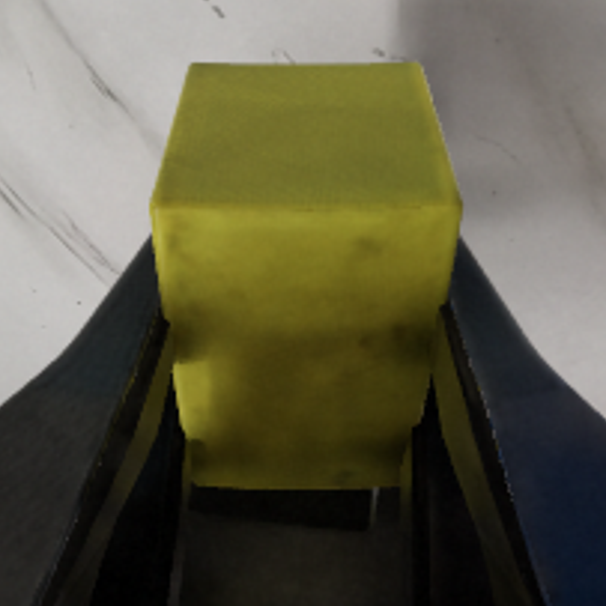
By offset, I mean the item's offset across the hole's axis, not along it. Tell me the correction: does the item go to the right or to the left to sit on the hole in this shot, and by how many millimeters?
To the left, 2.9 millimeters
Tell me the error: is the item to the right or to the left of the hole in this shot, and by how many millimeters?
To the right, 2.9 millimeters
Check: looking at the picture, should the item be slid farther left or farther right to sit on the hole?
Farther left
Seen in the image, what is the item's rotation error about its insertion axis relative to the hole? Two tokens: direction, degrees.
anticlockwise 7
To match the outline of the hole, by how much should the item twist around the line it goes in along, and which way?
Clockwise, 7°.
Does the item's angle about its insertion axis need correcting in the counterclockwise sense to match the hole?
No.
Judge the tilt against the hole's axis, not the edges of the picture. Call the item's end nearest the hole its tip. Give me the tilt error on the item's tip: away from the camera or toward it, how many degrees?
Toward the camera, 10°
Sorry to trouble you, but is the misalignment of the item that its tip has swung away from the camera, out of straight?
No
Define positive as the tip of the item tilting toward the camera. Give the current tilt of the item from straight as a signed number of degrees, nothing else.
10
